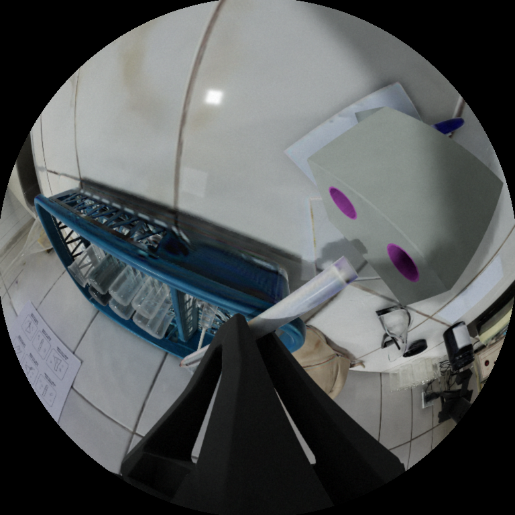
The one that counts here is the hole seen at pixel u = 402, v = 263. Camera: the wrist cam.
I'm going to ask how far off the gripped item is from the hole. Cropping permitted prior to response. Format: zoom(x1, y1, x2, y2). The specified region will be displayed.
zoom(270, 160, 450, 340)
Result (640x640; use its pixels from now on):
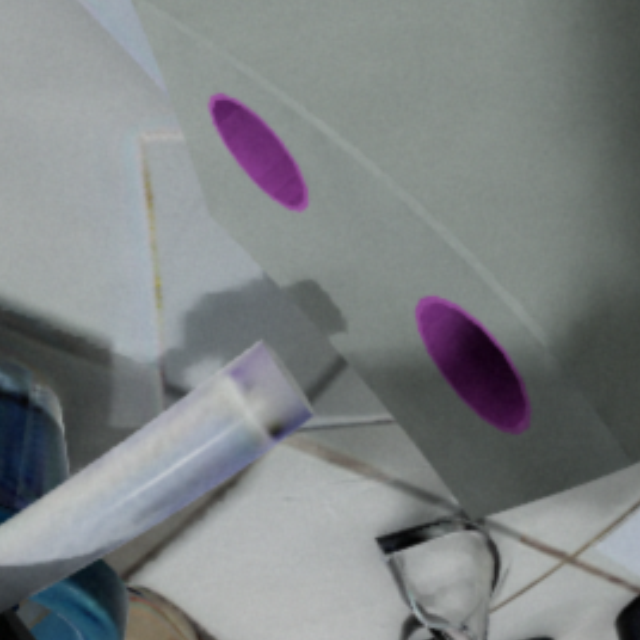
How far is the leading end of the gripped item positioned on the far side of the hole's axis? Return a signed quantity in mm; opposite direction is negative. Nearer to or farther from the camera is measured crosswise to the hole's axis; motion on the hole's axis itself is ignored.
3.3
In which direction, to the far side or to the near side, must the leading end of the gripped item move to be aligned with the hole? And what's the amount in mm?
Near side, 3.3 mm
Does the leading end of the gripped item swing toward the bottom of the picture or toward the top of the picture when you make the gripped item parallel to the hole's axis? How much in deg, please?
Up, 4°
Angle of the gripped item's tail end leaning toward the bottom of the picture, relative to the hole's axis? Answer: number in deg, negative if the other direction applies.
-4
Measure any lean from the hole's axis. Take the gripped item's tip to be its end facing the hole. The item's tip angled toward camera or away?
toward
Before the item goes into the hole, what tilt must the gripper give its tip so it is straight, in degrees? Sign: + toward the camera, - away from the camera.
-14°
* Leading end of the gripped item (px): (288, 377)
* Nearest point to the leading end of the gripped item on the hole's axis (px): (365, 466)
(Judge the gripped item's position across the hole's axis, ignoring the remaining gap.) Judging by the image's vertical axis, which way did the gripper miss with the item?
Up
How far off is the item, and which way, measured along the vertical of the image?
9.6 mm toward the top
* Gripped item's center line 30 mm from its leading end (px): (30, 552)
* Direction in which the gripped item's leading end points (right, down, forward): [0.66, -0.60, -0.45]
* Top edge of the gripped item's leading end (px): (262, 338)
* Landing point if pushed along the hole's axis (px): (389, 287)
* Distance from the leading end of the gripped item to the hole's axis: 10.1 mm
